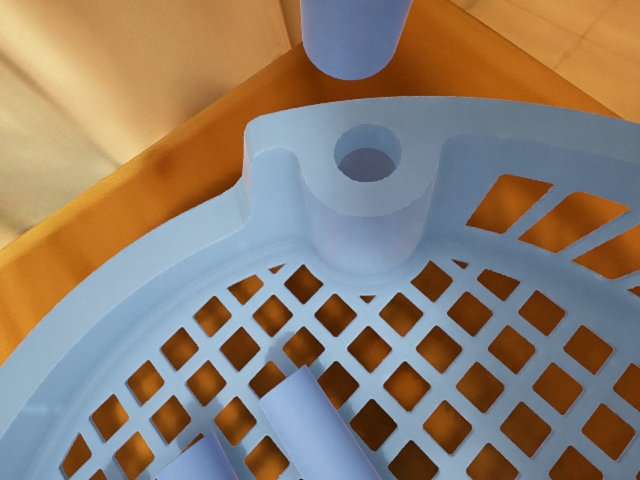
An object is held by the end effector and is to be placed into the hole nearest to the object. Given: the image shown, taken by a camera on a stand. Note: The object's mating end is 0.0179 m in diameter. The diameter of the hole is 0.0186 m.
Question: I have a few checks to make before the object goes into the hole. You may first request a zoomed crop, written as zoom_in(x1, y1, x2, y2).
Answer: zoom_in(200, 0, 520, 320)
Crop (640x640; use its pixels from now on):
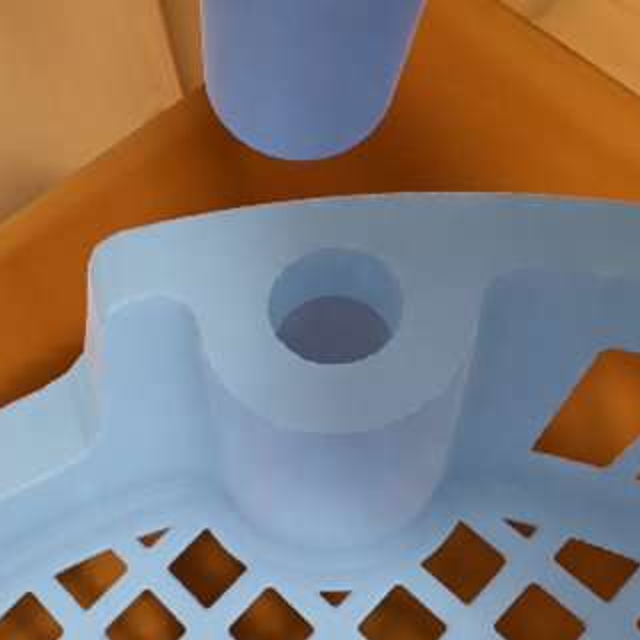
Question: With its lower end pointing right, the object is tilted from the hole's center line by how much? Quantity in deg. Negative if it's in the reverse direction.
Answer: -8
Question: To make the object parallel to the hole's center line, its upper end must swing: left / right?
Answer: left
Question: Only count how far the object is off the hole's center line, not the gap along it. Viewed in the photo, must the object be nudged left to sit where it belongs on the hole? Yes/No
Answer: No
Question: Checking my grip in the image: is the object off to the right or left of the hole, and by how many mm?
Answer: Left, 4 mm
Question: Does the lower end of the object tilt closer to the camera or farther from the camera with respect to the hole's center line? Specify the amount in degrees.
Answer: 10° farther
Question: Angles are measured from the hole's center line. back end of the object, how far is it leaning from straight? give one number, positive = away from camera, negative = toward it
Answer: -10°
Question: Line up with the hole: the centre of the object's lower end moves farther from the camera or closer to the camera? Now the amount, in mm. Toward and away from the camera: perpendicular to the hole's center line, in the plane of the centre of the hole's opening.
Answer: 5 mm closer
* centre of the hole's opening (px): (334, 304)
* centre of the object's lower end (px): (298, 80)
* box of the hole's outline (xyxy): [268, 247, 402, 364]
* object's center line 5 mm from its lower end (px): (304, 36)
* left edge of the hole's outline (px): (267, 305)
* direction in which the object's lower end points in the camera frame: [-0.01, 0.12, 0.99]
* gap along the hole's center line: 31 mm
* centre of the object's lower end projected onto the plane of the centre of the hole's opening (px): (304, 275)
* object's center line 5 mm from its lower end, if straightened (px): (297, 28)
